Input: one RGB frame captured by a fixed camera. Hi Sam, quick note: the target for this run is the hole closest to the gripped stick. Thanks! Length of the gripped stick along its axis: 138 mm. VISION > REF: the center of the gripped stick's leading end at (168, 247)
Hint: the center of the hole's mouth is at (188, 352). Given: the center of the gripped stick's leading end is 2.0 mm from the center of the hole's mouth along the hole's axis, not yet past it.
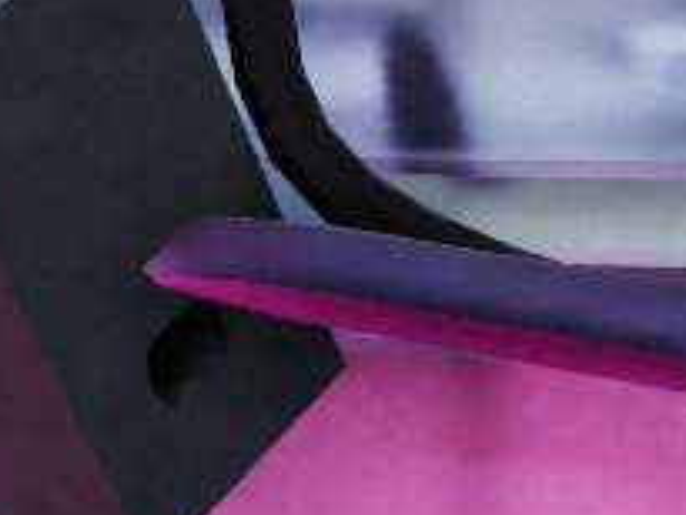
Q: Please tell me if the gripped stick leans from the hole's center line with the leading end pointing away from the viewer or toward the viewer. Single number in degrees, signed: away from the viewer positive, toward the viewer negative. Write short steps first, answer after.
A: If it were straight, the gripped stick would be seen about 46° from end-on
It's seen about 56° from end-on
Its back end leans 56 - 46 = 10° away from the viewer, so its leading end points toward the viewer
Answer: -10
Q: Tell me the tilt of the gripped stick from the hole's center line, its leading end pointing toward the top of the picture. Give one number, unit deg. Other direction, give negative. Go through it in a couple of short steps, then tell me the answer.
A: Leading end at (168, 247)
30 mm back along its center line: (563, 316)
If it were straight, that would be at (527, 259)
The difference has a component of 54.4 px toward the bottom of the picture
At about 16.15 px/mm, that's 54.4 / 16.15 = 3.4 mm
Its back end leans asin(3.4 / 30) = 7° that way, so its leading end points toward the top of the picture
Answer: 7
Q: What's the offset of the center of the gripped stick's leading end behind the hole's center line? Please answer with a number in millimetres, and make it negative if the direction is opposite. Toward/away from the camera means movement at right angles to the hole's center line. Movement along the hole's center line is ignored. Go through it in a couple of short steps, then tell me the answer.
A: Leading end at (168, 247), hole at (188, 352)
Gap along the axis ≈ 2.0 mm
Pushed straight in, it lands at (147, 246)
Its miss has a component of 45.1 px toward the viewer
Scale that way ≈ 10.15 px/mm
Offset = 45.1 / 10.15 = 4.4 mm
Answer: -4.4
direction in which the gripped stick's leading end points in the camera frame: [-0.90, -0.19, 0.39]
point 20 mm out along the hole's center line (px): (413, 367)
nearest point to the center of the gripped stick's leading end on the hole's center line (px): (209, 354)
